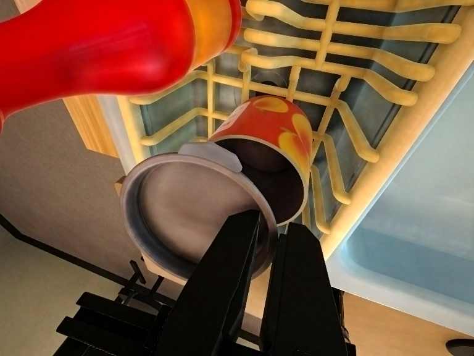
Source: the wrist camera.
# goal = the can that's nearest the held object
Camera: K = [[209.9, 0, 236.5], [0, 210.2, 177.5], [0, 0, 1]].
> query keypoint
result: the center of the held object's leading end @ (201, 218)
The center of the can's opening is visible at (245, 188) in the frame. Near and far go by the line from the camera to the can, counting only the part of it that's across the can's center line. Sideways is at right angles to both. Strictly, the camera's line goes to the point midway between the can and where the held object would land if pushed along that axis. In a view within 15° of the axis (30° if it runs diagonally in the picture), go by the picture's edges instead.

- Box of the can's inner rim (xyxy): [194, 138, 303, 225]
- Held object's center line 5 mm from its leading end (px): (197, 225)
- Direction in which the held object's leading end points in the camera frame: [0.22, -0.45, 0.87]
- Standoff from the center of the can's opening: 29.5 mm
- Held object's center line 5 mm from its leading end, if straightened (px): (196, 227)
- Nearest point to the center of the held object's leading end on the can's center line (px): (225, 232)
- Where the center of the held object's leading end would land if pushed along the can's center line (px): (226, 176)
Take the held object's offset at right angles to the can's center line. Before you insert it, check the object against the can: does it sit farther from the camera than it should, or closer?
Closer
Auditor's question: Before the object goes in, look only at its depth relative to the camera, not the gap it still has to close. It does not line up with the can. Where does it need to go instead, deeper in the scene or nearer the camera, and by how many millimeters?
Deeper in the scene, 1.3 mm
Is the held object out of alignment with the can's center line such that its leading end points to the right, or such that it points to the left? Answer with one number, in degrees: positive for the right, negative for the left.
-1
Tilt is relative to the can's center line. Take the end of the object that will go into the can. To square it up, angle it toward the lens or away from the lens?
Toward the lens
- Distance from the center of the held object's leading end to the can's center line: 12.0 mm
